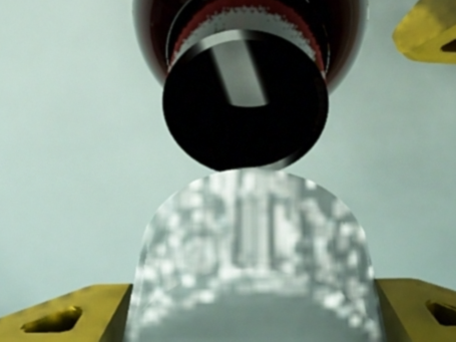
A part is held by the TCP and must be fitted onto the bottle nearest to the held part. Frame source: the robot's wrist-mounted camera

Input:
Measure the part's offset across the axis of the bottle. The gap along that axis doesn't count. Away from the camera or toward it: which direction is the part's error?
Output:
Away from the camera.
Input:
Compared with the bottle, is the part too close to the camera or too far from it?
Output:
Too far
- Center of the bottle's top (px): (244, 106)
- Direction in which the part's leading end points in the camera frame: [0.05, -0.41, 0.91]
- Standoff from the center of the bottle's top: 23.5 mm
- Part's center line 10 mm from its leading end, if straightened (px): (253, 322)
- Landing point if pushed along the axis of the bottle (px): (255, 164)
